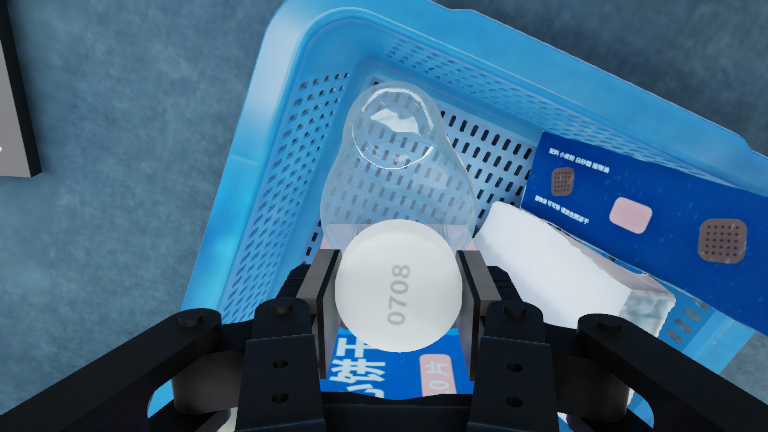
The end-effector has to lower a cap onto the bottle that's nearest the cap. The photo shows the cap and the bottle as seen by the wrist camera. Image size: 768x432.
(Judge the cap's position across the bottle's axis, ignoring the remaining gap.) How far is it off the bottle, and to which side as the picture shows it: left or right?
0.8 mm to the left
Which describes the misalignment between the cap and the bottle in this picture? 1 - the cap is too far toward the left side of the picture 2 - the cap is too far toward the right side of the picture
1
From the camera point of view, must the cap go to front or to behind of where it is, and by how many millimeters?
To front, 2.7 mm
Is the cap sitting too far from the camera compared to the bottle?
Yes
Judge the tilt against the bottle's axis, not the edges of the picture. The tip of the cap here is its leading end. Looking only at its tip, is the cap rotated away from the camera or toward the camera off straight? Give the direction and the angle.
Away from the camera, 10°
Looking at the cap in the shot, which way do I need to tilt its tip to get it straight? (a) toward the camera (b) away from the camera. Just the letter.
a
